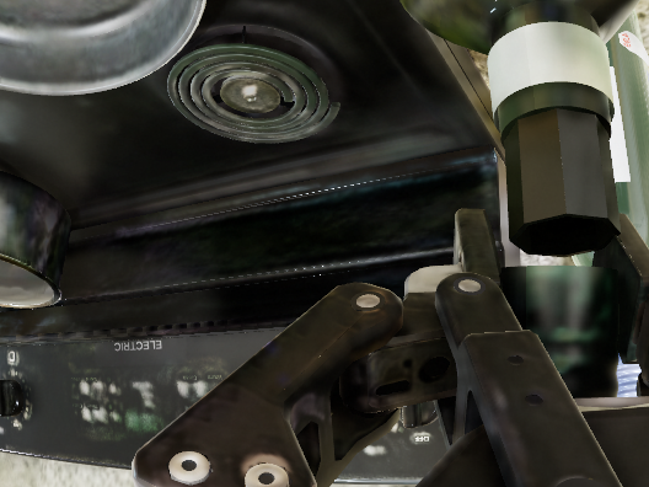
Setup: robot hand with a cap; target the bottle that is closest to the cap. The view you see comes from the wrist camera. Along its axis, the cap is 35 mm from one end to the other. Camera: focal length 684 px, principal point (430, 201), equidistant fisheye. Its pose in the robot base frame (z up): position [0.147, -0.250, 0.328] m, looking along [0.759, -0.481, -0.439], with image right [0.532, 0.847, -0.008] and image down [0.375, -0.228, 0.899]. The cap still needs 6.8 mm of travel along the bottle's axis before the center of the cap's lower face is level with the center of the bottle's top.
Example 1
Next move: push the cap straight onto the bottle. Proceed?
No. Tilt the cap's tail end 3.9° to the right and 14.2° toward the viewer, pivoting on its leading end. Move the cap 3.6 mm to the right and 3.7 mm toward the viewer. Then guide it straight on.
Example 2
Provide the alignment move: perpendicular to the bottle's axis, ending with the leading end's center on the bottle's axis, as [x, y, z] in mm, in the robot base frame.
[-2.2, 4.7, 0.0]
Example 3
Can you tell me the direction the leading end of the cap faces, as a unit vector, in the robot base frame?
[-0.20, 0.15, -0.97]
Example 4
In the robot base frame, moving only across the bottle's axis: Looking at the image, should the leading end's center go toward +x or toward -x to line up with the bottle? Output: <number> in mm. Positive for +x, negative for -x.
-2.2
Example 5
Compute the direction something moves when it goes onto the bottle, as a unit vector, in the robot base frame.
[0.00, 0.00, -1.00]
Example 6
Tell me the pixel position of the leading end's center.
(551, 272)
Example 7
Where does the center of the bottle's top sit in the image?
(564, 237)
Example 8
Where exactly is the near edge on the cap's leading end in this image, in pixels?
(548, 265)
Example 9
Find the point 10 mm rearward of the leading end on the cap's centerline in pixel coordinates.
(551, 316)
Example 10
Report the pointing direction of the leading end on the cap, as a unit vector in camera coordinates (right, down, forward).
[0.03, -0.98, 0.20]
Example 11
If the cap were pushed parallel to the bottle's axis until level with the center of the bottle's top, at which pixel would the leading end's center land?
(549, 244)
